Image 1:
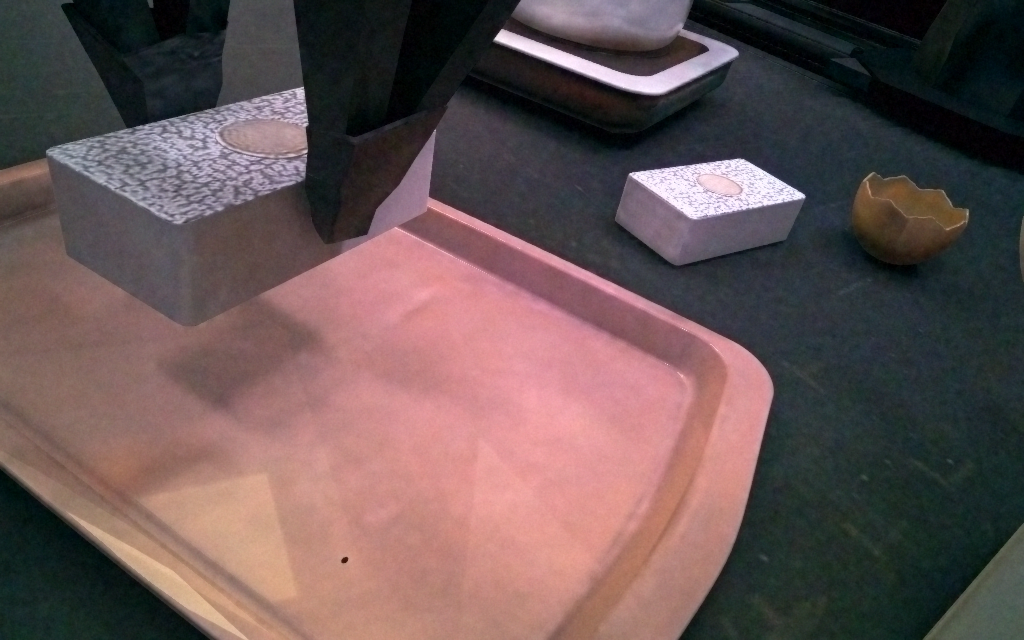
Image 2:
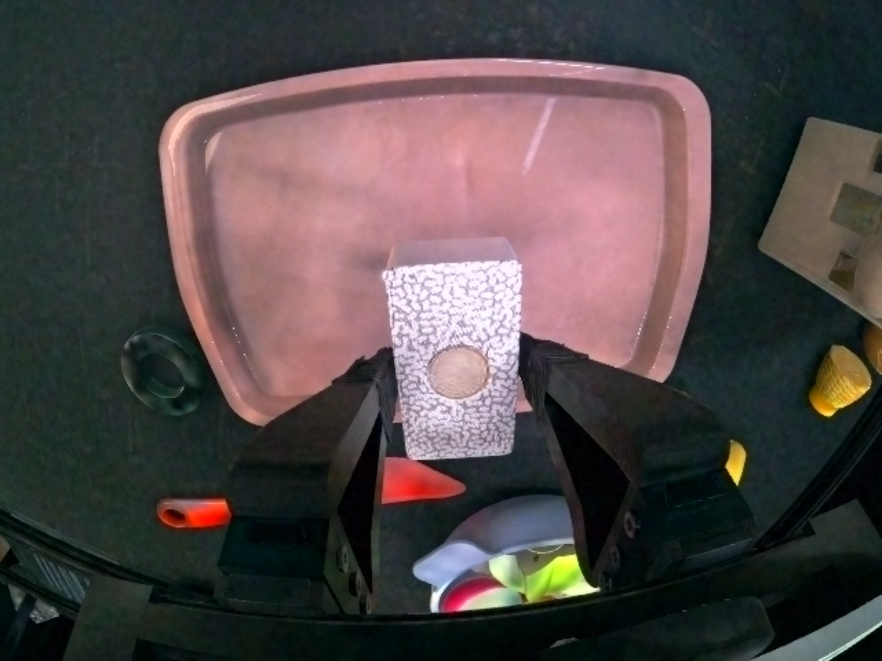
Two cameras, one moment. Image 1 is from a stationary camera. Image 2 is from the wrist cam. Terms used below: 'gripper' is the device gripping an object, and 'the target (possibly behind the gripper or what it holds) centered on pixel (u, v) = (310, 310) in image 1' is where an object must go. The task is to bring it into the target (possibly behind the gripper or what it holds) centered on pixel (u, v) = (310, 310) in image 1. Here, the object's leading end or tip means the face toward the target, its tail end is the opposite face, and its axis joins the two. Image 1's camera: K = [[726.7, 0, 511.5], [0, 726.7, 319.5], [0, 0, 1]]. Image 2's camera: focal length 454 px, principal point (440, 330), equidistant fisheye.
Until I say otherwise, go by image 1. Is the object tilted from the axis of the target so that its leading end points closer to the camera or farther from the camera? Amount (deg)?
Closer, 1°

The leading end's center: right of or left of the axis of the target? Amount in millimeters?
Left, 9.7 mm

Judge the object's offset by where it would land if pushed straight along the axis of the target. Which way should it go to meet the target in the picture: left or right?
Right

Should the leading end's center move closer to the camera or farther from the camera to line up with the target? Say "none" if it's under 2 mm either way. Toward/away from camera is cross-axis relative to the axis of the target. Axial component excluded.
Farther

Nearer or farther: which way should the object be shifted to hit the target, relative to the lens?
Farther

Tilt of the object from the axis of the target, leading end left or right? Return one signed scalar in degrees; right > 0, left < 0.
1
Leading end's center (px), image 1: (269, 228)
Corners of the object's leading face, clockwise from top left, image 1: (60, 252), (322, 160), (431, 210), (188, 332)
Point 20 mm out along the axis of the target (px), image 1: (312, 245)
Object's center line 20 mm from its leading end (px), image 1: (266, 142)
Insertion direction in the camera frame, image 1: [-0.19, 0.80, 0.57]
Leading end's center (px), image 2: (454, 339)
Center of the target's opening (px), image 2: (440, 263)
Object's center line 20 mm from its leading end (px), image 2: (458, 373)
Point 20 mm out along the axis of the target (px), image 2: (444, 283)
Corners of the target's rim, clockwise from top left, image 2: (161, 126), (692, 94), (653, 382), (237, 415)
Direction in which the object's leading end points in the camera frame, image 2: [-0.03, -0.48, 0.87]
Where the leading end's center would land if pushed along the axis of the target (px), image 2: (447, 300)
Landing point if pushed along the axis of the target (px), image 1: (269, 339)
